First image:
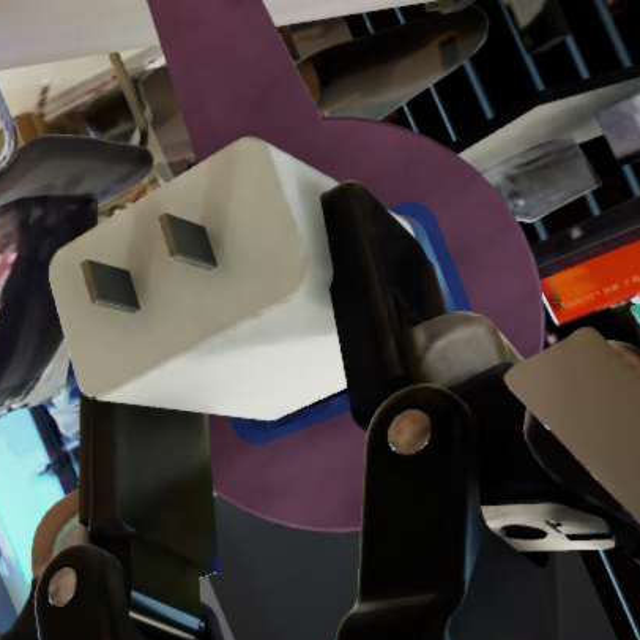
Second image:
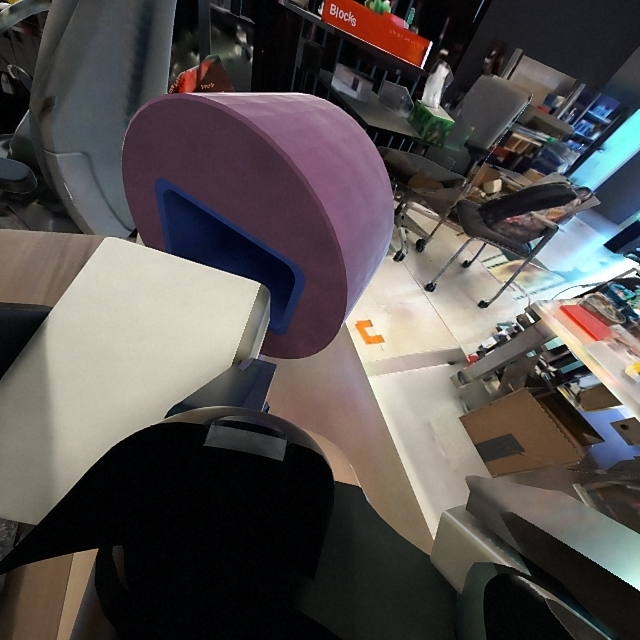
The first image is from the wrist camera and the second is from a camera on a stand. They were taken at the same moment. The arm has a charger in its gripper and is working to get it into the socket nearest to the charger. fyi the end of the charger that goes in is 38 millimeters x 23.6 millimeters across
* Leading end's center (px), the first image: (332, 322)
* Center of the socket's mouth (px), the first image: (333, 324)
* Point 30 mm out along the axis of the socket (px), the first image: (327, 324)
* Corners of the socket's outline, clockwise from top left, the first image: (196, 298), (415, 207), (474, 352), (253, 441)
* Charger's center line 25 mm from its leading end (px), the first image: (258, 298)
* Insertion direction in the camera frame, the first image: [0.09, -0.01, 1.00]
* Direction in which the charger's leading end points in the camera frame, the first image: [0.50, 0.12, 0.86]
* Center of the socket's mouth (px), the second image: (226, 267)
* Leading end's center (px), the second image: (200, 284)
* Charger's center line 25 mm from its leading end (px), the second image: (153, 379)
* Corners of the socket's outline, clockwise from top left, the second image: (160, 182), (299, 270), (278, 333), (173, 264)
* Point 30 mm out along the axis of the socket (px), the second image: (123, 335)
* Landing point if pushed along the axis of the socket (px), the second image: (225, 267)
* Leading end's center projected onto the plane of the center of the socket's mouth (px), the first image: (334, 322)
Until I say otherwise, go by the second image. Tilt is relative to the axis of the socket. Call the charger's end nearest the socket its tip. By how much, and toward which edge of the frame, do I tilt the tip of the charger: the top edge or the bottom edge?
26° toward the bottom edge
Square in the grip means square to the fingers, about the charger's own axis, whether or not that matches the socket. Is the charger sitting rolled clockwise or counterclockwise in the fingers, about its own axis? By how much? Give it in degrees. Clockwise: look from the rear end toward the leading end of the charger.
0°
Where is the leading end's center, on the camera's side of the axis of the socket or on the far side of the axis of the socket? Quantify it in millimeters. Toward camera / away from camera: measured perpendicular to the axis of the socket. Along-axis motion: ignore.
0 mm
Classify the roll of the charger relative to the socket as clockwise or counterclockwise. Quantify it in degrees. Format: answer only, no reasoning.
1° counterclockwise
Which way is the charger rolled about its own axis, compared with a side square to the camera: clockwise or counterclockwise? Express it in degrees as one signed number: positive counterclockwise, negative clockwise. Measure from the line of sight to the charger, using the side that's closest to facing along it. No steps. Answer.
23
